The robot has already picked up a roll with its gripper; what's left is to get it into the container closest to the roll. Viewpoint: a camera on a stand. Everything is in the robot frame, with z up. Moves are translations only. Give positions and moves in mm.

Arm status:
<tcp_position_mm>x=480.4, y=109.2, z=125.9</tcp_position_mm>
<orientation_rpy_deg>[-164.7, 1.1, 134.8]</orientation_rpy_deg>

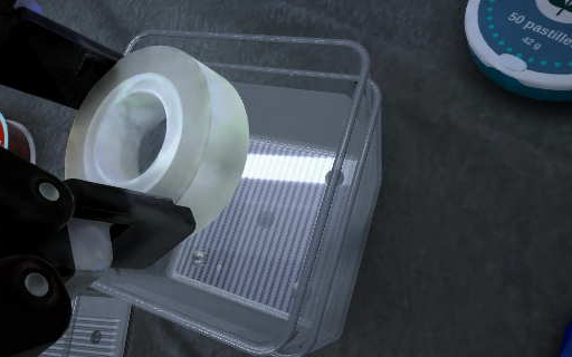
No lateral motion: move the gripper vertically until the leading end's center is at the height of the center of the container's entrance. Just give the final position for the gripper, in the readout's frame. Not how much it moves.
x=480.4, y=109.2, z=107.4

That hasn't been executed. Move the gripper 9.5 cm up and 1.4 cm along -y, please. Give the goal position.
x=480.4, y=95.2, z=220.9
